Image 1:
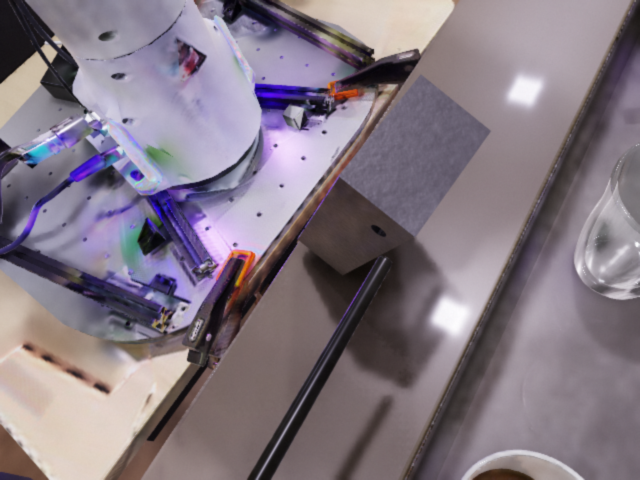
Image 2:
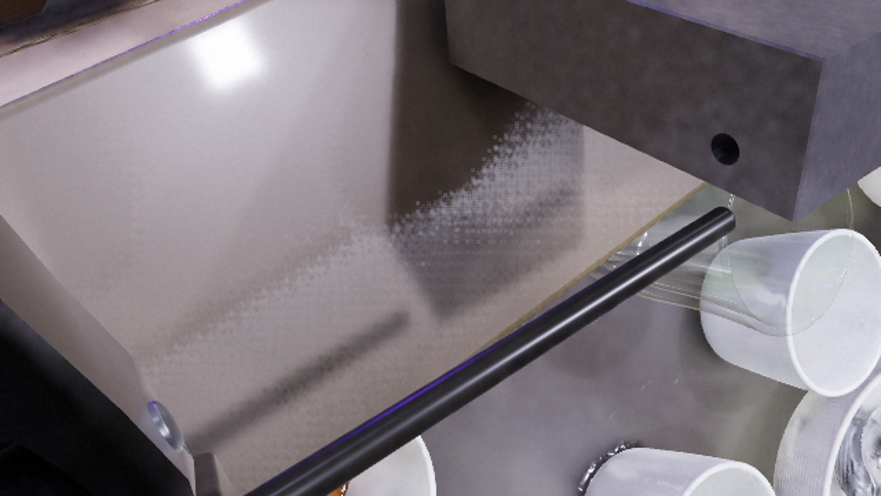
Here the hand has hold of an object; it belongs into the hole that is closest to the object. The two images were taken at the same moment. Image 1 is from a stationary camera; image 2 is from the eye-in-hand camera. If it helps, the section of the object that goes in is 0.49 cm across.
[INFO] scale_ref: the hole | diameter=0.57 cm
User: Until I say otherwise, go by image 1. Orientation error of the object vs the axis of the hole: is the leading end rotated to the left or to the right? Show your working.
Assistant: Leading end at [386, 258]
50 mm back along its center line: [297, 412]
If it were straight, that would be at [281, 403]
The difference has a component of 19.1 px to the right
At about 3.77 px/mm, that's 19.1 / 3.77 = 5.1 mm
Its back end leans asin(5.1 / 50) = 6° that way, so its leading end points to the left
Answer: Left
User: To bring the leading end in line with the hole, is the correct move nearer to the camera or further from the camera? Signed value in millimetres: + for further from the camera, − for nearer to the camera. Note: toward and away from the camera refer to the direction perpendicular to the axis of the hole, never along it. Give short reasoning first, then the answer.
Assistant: Image 1: leading end at [386, 258], hole at [378, 230]
Image 2: leading end at [728, 216], hole at [725, 149]
Let g be the gap along the axis, d the offset away from image 1's camera, and s the offset to the right in image 1
s ≈ 6.9 mm
In image 1 it looks 5.1 mm out along the axis: 0.93 g + 0.36 d - 0.01 s = 5.1
In image 2 it looks 9.7 mm across the axis (down is positive): -0.6 d + 0.8 s = 9.7
Solving: g = 8.3 mm, d = -7.0 mm
Answer: +7.0
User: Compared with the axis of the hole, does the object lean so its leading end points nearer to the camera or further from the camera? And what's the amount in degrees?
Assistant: Nearer, 6°
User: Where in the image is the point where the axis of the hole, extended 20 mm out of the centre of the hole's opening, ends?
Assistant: [341, 280]
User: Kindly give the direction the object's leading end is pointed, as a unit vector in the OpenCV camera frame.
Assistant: [0.52, -0.84, 0.18]
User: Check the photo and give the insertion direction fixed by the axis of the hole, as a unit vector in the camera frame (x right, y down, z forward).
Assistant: [0.60, -0.76, 0.27]
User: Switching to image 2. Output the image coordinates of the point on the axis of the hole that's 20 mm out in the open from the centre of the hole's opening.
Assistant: [642, 195]
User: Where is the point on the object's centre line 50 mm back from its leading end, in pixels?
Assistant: [475, 376]
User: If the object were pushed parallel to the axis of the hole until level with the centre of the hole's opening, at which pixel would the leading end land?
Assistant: [760, 197]
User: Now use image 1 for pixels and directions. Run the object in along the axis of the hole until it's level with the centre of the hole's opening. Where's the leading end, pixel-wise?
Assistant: [401, 237]
